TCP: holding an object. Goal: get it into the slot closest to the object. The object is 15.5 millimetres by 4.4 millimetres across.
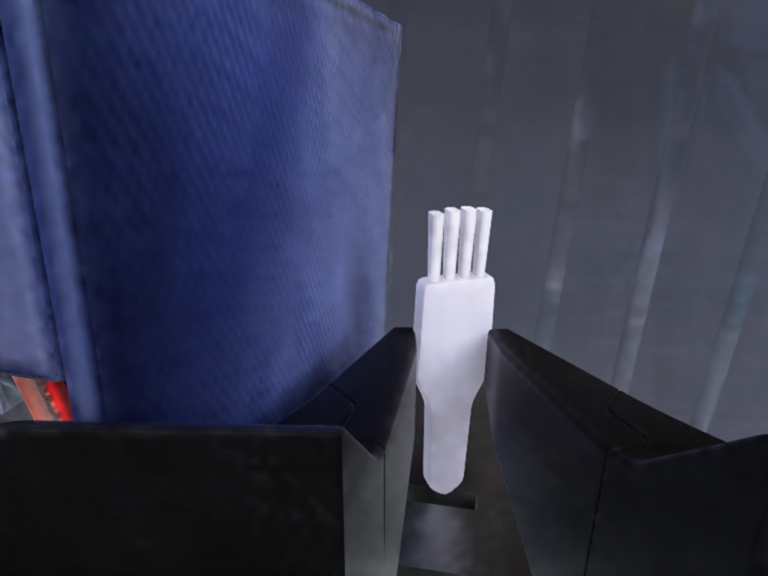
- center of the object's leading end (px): (442, 488)
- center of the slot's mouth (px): (439, 496)
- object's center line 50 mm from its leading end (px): (456, 274)
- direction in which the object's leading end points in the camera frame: [-0.01, 0.93, 0.38]
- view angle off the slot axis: 49.7°
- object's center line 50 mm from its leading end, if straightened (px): (460, 271)
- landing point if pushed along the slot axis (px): (441, 496)
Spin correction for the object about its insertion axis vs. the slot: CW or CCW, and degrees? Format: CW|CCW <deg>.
CW 27.0
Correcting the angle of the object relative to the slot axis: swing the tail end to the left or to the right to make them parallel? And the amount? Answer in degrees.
right, 0.9°
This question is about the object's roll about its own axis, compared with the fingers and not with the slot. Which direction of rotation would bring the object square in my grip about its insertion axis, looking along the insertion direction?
Clockwise
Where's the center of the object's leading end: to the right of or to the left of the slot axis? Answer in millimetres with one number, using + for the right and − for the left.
0.5
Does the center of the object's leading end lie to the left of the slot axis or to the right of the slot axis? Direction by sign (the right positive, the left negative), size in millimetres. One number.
0.5
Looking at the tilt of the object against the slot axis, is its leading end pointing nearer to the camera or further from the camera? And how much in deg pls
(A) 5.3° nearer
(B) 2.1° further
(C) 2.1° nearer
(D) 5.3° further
B
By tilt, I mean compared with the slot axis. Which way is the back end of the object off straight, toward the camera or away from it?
Toward the camera, by 2.1°.
